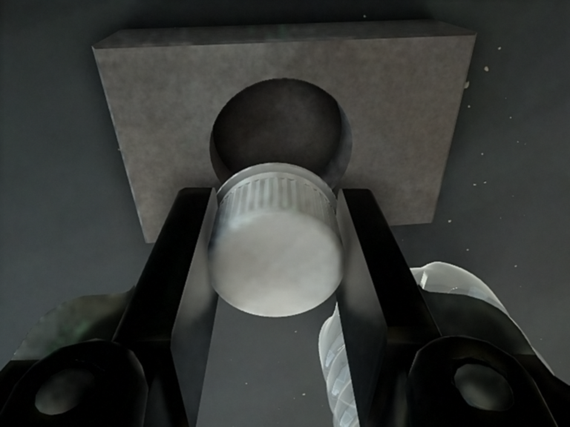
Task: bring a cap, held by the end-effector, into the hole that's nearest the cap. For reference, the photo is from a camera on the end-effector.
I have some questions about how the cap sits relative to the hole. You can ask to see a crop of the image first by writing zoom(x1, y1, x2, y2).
zoom(110, 20, 460, 370)
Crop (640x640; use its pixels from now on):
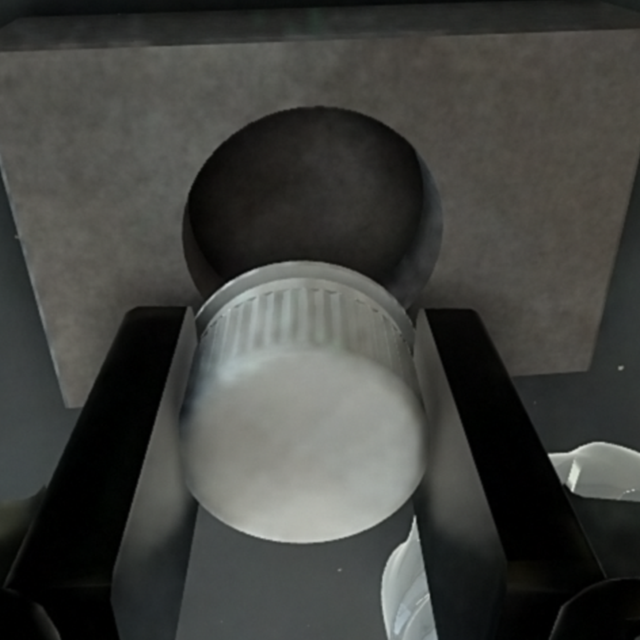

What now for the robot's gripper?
Tilt the cap's tail end 4° right, pivoting on its leading end. Move the cap 4 mm right and 14 mm closer to the camera. Then guide it straight in.

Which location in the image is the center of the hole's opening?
(314, 240)

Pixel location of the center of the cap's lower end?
(302, 364)

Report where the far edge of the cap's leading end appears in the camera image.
(318, 452)

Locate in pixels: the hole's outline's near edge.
(294, 108)

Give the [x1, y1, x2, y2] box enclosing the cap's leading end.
[185, 258, 418, 453]

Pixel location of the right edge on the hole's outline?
(443, 219)

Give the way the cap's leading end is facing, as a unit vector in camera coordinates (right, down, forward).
[-0.02, -0.55, 0.83]

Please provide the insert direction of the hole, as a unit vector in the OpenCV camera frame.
[-0.10, -0.55, 0.83]

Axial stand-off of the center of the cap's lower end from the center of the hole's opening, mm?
3 mm

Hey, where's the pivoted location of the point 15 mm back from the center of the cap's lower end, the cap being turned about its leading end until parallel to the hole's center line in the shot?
(313, 449)

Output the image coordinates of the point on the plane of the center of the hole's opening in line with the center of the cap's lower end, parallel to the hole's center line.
(300, 350)
